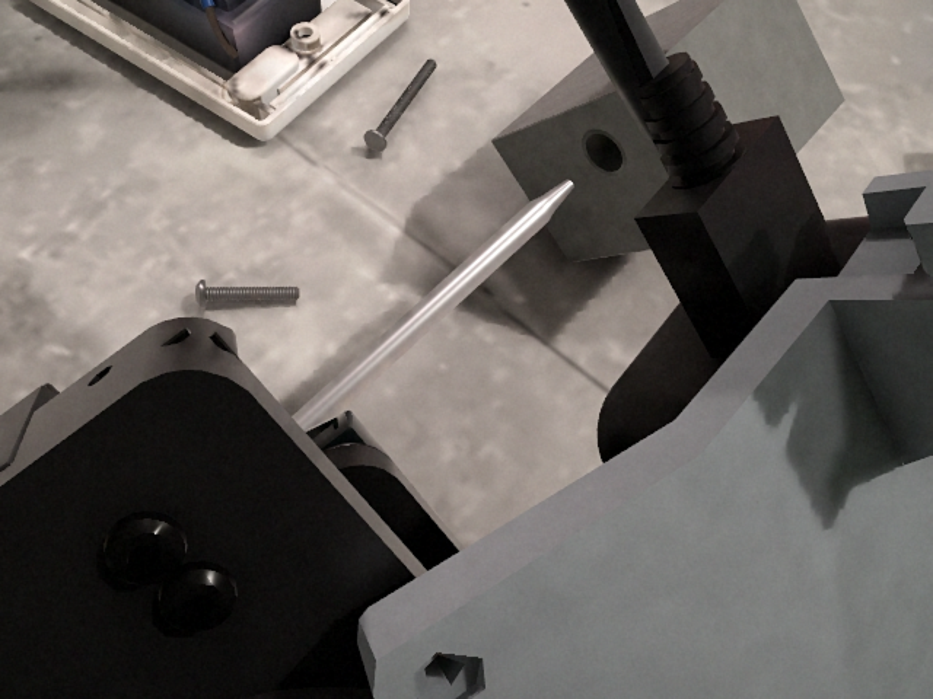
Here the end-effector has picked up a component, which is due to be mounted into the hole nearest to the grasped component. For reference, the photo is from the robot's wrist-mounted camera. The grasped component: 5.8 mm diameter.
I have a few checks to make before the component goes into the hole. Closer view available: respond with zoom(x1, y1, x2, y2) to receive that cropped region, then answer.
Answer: zoom(480, 80, 650, 250)
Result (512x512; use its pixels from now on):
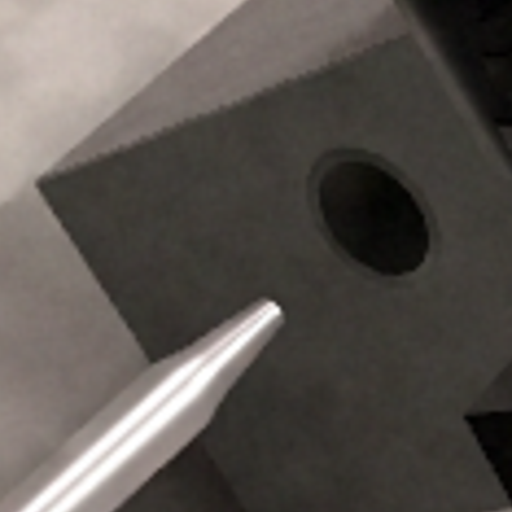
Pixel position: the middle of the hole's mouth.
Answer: (373, 218)
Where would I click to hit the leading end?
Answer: (270, 311)
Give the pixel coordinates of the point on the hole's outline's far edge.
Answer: (342, 248)
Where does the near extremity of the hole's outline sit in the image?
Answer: (405, 187)
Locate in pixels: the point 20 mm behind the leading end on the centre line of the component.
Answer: (79, 486)
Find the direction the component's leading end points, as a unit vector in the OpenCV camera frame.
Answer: [0.70, -0.66, 0.27]
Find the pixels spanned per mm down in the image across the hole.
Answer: 13.6
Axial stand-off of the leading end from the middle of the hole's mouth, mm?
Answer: 12.4 mm
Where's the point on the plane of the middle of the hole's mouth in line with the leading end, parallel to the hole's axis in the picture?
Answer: (372, 216)
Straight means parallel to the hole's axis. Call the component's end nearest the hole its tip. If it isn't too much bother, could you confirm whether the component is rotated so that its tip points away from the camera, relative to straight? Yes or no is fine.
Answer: No
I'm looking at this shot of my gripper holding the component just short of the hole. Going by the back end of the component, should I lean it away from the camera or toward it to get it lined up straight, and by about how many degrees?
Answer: Toward the camera, 8°
